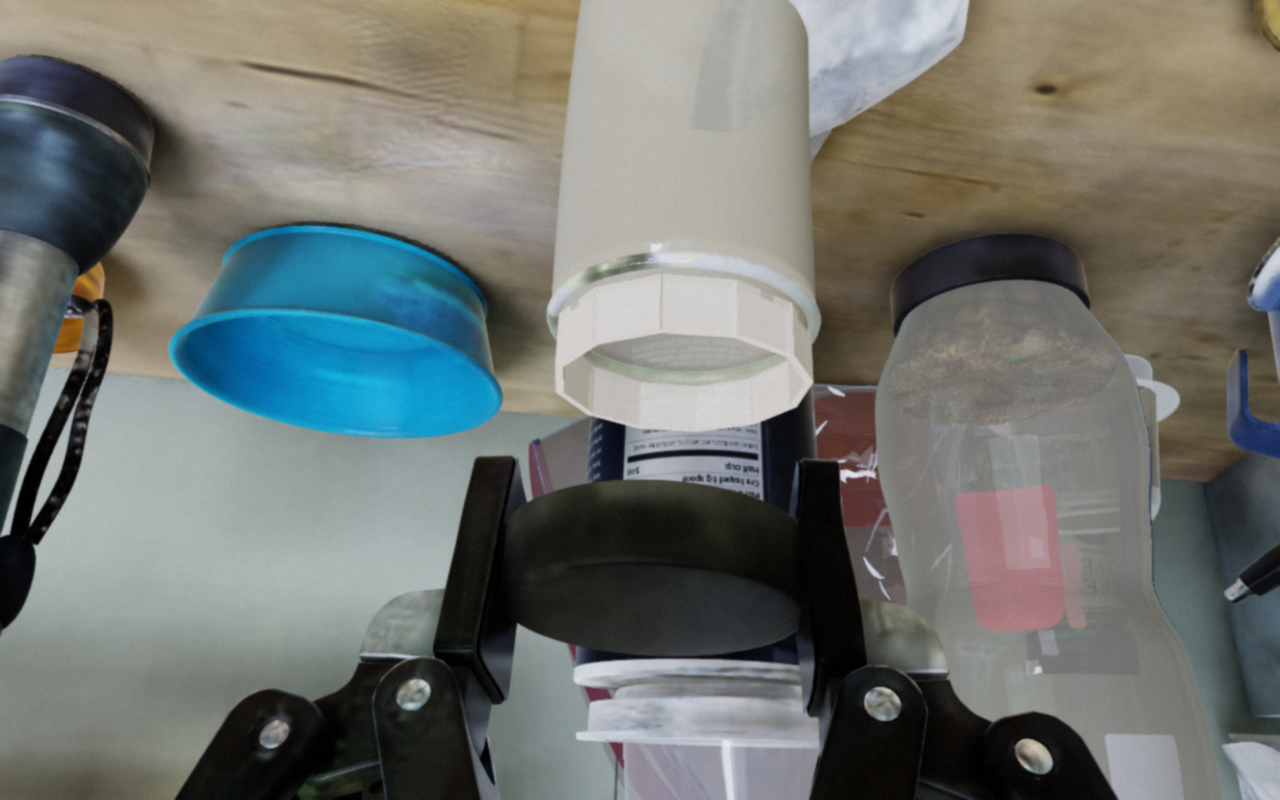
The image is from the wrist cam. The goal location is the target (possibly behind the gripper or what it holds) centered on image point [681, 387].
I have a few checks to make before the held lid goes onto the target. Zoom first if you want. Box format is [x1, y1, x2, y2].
[480, 210, 990, 720]
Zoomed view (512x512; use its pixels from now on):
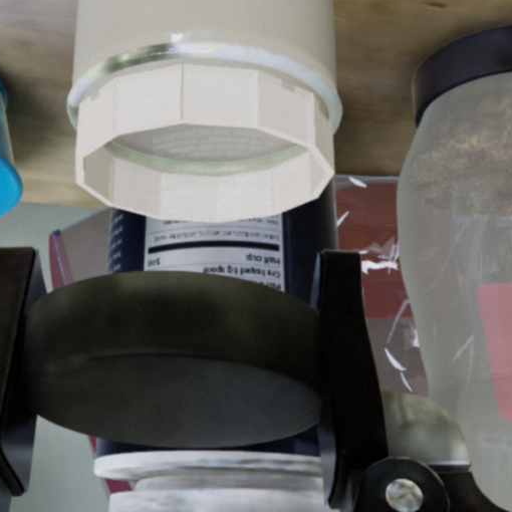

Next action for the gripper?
Swing the held lid's back end 9° away from the camera, pivoting on its leading end. Shift the held lid 3.9 mm right and 8.4 mm toward the camera. Then push it straight on.
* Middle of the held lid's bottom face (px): (175, 332)
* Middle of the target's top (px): (202, 178)
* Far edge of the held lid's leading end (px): (176, 381)
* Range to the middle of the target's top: 15.0 cm
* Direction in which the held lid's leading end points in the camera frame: [0.03, -0.86, 0.52]
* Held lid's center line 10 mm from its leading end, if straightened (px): (174, 391)
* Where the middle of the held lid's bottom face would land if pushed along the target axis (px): (179, 195)
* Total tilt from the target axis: 9°
